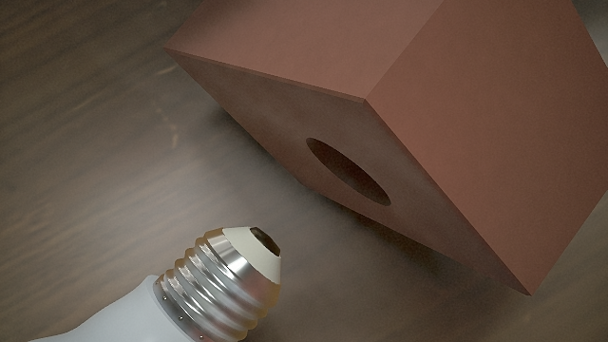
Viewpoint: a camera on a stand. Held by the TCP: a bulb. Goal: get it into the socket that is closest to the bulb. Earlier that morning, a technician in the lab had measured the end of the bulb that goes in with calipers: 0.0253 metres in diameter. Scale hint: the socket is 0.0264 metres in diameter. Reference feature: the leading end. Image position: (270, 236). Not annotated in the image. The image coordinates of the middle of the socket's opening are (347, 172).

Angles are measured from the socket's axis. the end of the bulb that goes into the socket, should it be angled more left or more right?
left
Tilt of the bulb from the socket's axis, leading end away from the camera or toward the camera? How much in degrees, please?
10.0° toward
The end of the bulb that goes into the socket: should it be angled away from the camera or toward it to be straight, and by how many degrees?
Away from the camera, 10.0°
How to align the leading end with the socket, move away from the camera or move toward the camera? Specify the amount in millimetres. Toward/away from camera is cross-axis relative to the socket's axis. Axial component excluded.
1.5 mm toward
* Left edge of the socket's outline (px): (305, 139)
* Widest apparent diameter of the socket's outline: 107 px
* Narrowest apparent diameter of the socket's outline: 22 px
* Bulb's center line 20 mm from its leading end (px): (213, 295)
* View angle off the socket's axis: 78.4°
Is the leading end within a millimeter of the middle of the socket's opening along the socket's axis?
No
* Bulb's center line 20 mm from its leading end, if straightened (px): (217, 302)
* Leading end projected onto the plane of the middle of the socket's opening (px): (330, 160)
